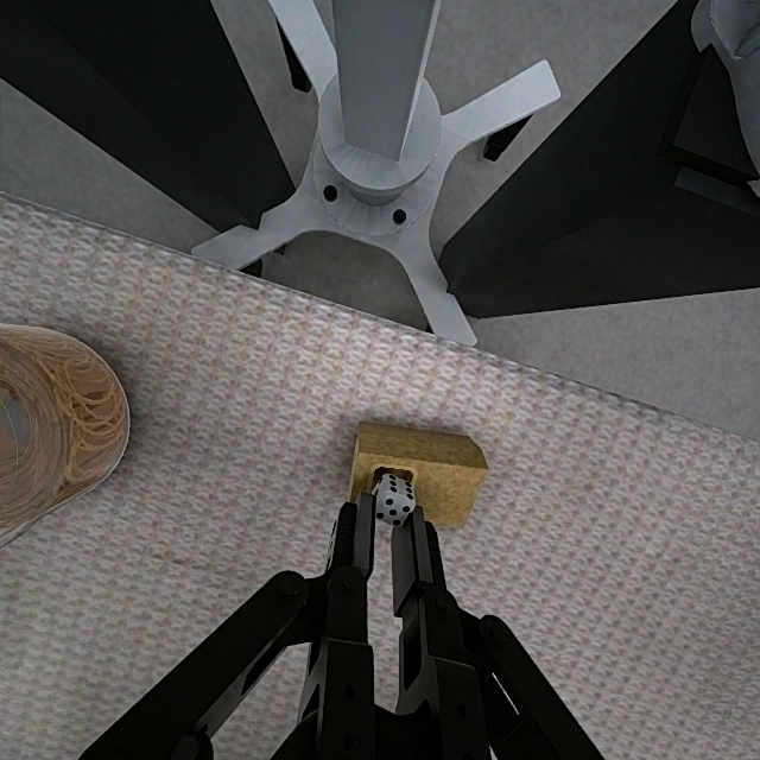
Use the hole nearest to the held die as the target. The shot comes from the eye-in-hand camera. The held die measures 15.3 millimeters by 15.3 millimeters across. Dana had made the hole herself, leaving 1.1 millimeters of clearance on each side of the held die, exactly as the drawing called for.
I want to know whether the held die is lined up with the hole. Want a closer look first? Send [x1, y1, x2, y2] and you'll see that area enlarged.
[330, 400, 450, 520]
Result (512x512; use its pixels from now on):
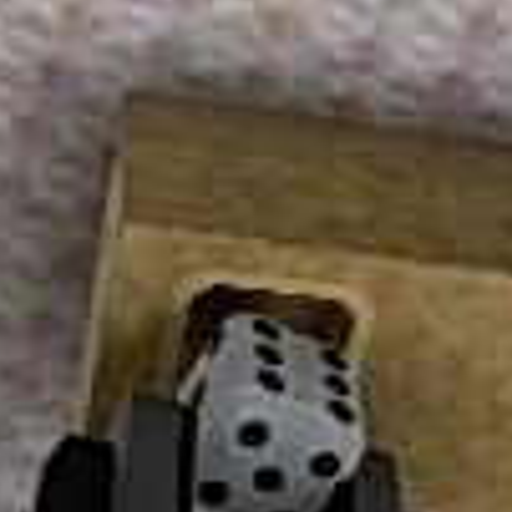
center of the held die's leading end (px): x=261, y=375
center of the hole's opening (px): x=262, y=352
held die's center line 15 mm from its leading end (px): x=269, y=477
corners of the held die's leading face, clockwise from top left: x=234, y=296, x=357, y=351, x=287, y=451, x=166, y=399
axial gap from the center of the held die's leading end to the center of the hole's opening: 3.1 mm
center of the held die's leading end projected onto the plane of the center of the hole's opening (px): x=260, y=354
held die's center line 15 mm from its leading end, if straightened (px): x=266, y=493
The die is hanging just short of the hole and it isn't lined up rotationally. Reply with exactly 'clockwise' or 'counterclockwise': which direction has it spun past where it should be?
clockwise
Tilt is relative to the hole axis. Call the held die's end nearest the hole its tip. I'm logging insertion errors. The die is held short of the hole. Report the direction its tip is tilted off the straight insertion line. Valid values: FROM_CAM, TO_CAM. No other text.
FROM_CAM
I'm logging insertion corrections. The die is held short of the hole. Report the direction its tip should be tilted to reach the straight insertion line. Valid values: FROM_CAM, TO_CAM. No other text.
TO_CAM
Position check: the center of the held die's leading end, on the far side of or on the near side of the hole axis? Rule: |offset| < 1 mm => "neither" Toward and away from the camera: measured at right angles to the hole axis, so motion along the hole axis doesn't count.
neither
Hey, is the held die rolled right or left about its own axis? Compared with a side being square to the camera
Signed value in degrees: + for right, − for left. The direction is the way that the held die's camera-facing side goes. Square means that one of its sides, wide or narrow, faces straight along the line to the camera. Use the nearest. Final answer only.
33
